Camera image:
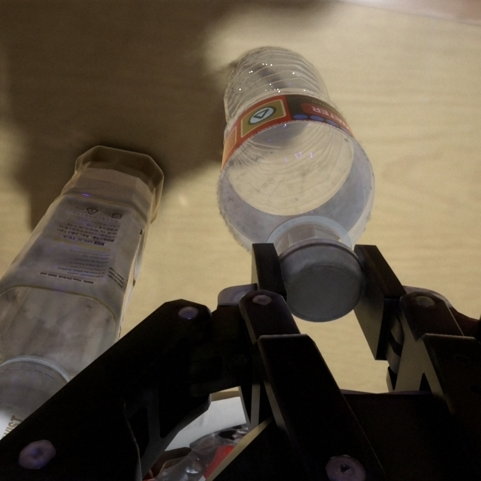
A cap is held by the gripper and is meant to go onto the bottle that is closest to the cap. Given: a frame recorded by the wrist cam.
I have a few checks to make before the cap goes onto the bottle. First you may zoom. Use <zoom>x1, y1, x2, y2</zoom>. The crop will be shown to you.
<zoom>250, 190, 400, 340</zoom>
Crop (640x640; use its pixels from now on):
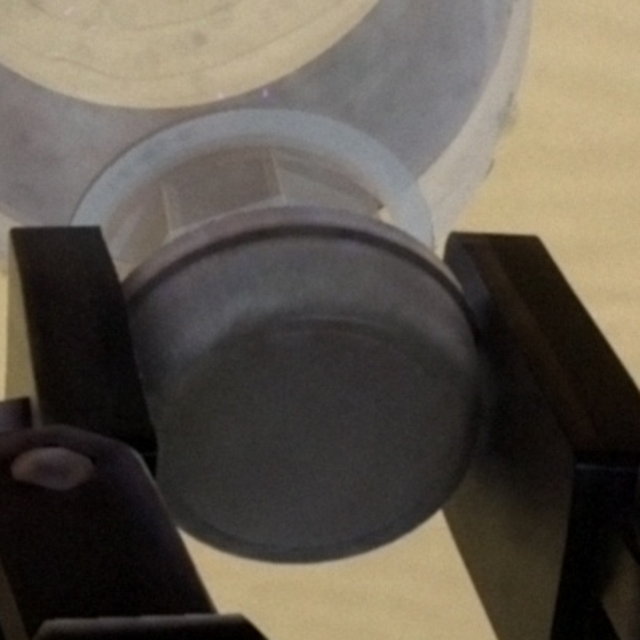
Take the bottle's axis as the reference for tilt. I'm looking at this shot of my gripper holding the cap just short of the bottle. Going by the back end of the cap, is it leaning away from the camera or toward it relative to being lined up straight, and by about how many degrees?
Toward the camera, 2°
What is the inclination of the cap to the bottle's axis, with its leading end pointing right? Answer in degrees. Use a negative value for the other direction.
-1
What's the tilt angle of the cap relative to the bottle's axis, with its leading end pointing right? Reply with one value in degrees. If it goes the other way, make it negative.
-1
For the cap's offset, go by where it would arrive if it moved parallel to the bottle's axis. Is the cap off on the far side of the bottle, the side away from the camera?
No
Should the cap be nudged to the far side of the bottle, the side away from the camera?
Yes
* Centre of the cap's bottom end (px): [279, 354]
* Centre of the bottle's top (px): [268, 321]
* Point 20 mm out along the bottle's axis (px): [304, 482]
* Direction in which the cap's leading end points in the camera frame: [-0.01, -0.52, 0.85]
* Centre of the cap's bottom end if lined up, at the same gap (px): [280, 377]
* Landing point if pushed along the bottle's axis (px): [267, 299]
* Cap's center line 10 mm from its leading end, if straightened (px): [298, 436]
